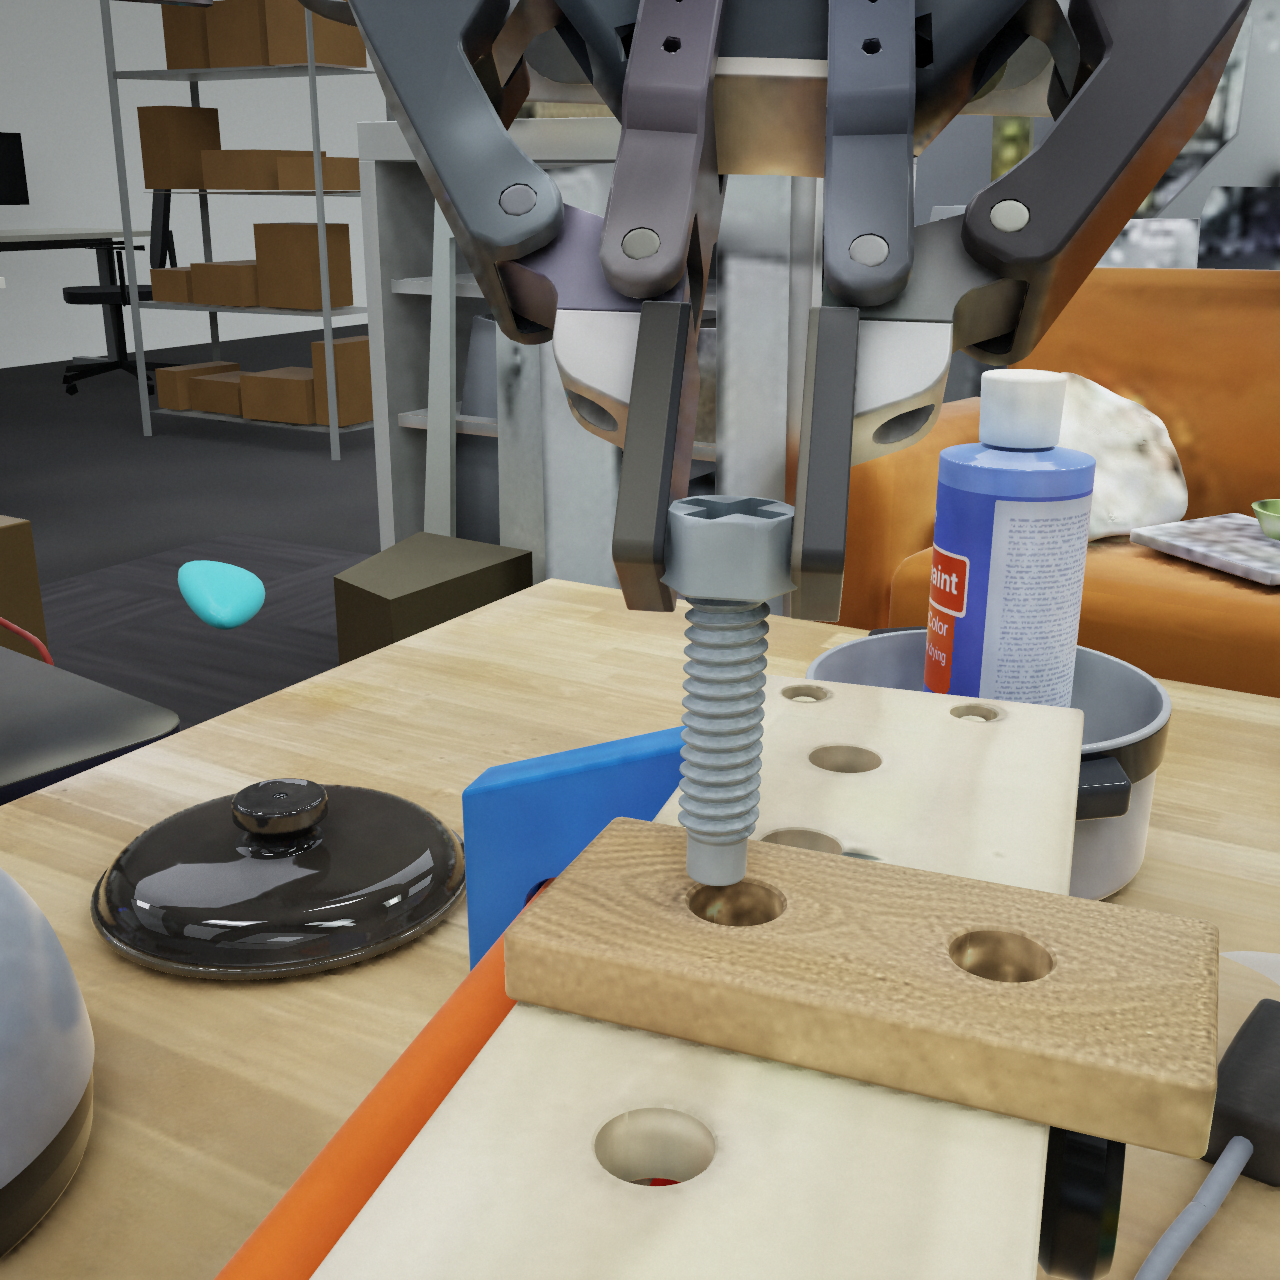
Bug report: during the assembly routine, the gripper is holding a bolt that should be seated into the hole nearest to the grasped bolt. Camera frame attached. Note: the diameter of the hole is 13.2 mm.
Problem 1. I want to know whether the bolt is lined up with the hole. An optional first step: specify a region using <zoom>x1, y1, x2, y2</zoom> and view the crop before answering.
<zoom>530, 550, 950, 970</zoom>
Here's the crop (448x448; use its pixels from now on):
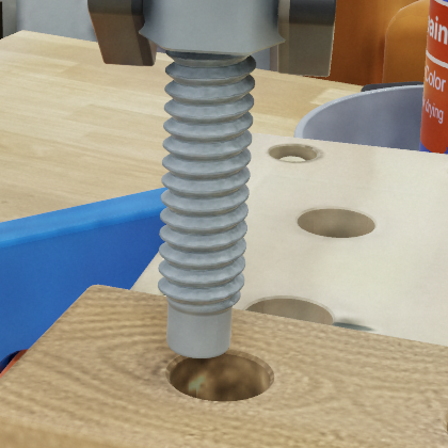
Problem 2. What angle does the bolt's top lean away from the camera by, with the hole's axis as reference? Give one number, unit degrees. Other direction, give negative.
1.2
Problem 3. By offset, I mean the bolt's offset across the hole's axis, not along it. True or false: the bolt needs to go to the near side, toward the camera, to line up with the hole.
True
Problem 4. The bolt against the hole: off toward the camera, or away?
away
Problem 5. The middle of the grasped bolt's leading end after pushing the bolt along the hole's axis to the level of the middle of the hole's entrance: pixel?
(197, 366)
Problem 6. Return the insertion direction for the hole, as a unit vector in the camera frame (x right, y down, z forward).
[0.00, 0.95, 0.31]
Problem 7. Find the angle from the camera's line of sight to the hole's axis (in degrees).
61.4
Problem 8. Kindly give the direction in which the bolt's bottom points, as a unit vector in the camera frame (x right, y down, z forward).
[-0.02, 0.96, 0.29]
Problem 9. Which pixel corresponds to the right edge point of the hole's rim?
(271, 376)
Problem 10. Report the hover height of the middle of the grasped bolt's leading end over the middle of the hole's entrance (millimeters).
3.1
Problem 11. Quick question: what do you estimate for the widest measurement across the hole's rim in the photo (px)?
101
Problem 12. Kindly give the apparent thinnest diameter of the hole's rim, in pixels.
49
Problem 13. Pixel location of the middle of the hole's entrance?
(219, 374)
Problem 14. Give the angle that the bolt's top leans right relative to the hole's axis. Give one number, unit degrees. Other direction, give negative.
1.1
